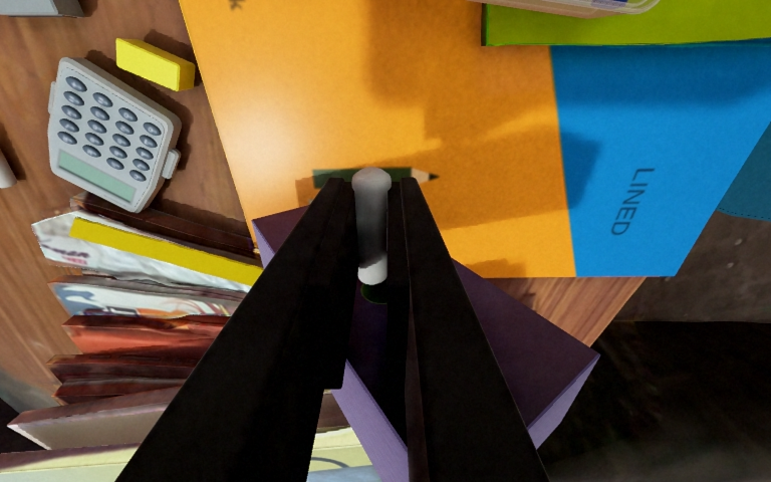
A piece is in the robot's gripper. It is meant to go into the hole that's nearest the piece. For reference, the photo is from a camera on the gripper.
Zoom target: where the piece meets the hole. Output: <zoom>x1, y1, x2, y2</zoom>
<zoom>260, 140, 440, 320</zoom>
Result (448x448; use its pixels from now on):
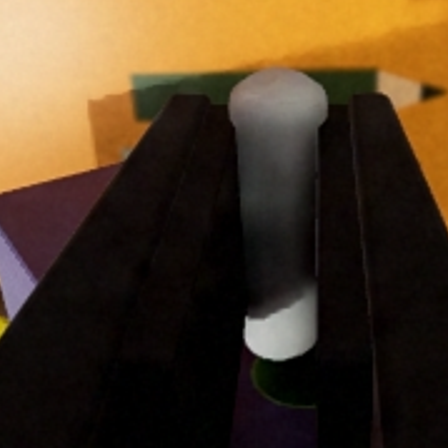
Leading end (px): [280, 344]
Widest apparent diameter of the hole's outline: 98 px
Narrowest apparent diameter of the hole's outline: 65 px
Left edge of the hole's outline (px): [254, 371]
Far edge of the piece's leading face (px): [280, 321]
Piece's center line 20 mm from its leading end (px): [279, 192]
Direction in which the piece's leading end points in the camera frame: [-0.02, 0.84, 0.55]
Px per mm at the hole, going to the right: 8.6

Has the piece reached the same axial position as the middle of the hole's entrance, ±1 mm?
No
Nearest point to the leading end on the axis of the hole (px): [304, 352]
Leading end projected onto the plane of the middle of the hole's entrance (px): [281, 362]

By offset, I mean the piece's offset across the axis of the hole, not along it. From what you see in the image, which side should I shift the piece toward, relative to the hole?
The right

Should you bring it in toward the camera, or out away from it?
In toward the camera

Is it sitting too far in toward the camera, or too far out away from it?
Too far out away from it

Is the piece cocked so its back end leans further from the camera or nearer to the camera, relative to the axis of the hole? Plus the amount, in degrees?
1° nearer
